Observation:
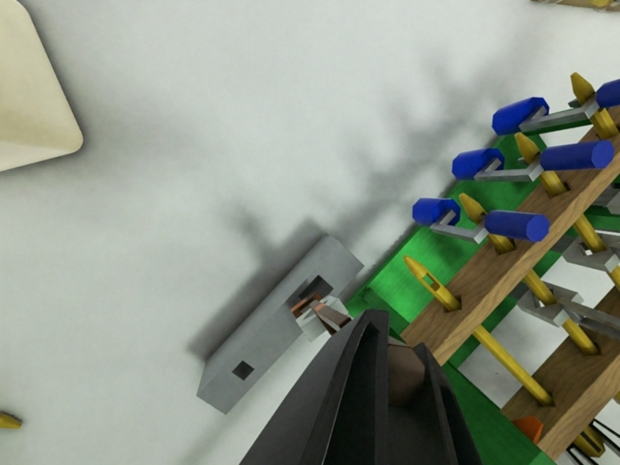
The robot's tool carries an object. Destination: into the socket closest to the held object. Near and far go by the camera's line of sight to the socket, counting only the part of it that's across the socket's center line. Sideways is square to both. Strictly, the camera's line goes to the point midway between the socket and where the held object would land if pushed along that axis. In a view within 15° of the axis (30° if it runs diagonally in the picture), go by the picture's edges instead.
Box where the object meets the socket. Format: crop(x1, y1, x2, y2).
crop(190, 230, 380, 420)
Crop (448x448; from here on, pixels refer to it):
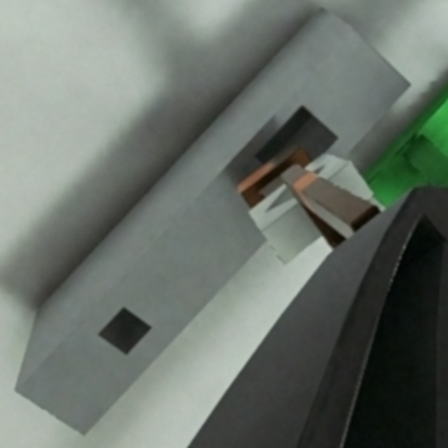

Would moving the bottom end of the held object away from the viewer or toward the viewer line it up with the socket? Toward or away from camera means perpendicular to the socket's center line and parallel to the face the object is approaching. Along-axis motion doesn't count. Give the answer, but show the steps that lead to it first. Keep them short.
Leading end at (274, 179), socket at (290, 153)
Gap along the axis ≈ 6.8 mm
Pushed straight in, it lands at (270, 169)
Its miss has a component of 5.4 px away from the viewer
Scale that way ≈ 3.18 px/mm
Offset = 5.4 / 3.18 = 1.7 mm
Answer: toward

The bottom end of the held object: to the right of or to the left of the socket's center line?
left

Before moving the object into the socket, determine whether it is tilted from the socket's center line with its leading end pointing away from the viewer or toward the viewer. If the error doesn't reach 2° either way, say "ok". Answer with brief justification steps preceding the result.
If it were straight, the object would be seen about 26° from end-on
It's seen about 10° from end-on
Its back end leans 26 - 10 = 16° toward the viewer, so its leading end points away from the viewer
Answer: away

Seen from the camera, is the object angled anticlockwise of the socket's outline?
No

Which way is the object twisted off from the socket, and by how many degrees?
Clockwise, 13°

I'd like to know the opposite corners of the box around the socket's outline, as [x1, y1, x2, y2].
[241, 104, 339, 201]

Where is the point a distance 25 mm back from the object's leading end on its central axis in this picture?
(288, 190)

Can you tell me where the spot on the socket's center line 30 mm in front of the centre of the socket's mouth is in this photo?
(314, 199)

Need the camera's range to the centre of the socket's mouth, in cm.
19.8 cm

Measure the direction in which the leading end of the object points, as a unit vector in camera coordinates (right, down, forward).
[-0.15, 0.15, 0.98]

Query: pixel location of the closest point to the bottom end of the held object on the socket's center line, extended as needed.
(295, 162)
